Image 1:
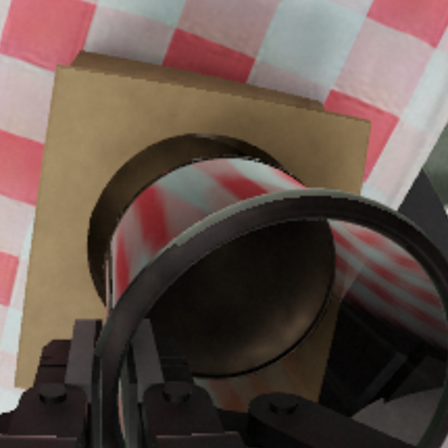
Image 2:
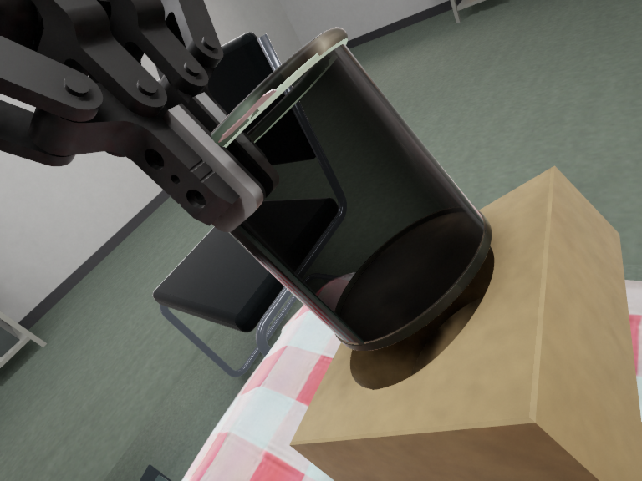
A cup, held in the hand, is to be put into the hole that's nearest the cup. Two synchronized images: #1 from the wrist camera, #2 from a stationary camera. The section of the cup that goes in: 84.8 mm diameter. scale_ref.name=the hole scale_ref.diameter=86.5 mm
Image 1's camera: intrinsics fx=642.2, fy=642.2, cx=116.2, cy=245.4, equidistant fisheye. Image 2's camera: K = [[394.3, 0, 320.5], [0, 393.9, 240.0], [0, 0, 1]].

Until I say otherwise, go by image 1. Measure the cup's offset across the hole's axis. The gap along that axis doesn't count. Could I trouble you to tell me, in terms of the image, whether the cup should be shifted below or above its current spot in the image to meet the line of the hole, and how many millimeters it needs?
Above, 6 mm

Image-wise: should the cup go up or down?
Up

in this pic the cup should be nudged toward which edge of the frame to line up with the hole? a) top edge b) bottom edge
a

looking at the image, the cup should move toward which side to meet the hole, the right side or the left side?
the left side

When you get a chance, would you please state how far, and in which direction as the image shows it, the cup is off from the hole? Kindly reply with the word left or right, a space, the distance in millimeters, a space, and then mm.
right 5 mm

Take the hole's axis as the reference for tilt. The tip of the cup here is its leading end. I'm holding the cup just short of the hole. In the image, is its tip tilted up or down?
Up

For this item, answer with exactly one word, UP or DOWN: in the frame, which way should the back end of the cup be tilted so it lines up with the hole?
UP
